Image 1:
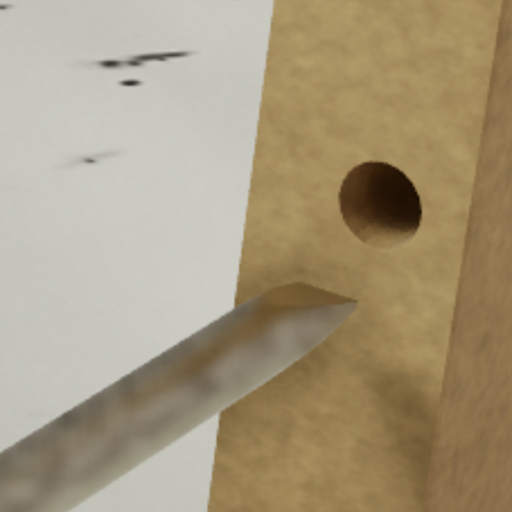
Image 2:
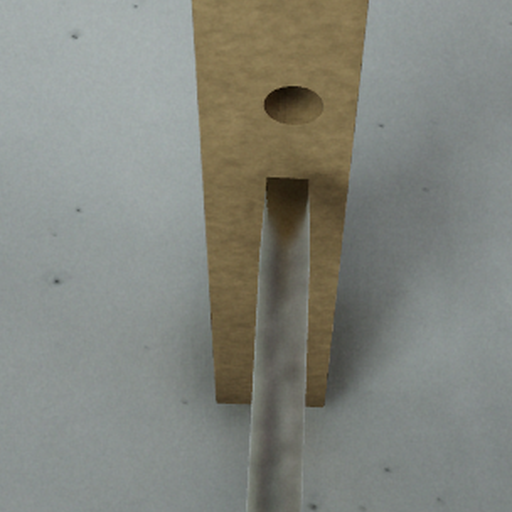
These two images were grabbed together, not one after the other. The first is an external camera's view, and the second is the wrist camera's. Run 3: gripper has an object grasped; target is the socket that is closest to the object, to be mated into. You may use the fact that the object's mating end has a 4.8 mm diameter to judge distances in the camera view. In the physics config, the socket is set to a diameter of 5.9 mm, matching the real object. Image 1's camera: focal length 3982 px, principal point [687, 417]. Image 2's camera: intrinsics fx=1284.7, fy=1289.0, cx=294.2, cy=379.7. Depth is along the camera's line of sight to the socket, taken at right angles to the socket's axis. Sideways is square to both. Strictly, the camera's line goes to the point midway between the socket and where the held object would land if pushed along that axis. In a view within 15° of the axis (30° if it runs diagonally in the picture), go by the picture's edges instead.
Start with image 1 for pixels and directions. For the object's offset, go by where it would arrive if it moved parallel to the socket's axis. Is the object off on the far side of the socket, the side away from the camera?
Yes
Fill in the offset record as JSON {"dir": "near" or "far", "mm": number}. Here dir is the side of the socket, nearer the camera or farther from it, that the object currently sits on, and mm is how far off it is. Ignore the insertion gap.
{"dir": "far", "mm": 4}
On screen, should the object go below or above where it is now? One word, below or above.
above
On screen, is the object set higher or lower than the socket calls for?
lower
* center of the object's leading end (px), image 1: [327, 295]
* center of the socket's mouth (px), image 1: [380, 205]
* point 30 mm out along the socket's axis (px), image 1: [146, 352]
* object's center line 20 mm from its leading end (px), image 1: [171, 394]
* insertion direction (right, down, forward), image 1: [0.38, -0.33, 0.87]
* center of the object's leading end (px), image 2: [287, 179]
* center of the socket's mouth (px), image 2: [293, 105]
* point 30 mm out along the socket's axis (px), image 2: [282, 380]
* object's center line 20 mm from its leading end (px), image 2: [280, 357]
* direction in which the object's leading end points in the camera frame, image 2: [0.03, -0.89, 0.46]
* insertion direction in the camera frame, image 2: [0.03, -0.89, 0.46]
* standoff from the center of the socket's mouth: 5 mm
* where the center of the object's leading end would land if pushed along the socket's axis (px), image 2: [289, 135]
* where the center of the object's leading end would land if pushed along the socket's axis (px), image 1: [366, 270]
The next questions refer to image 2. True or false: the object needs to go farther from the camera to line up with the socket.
False
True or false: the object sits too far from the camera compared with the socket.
True
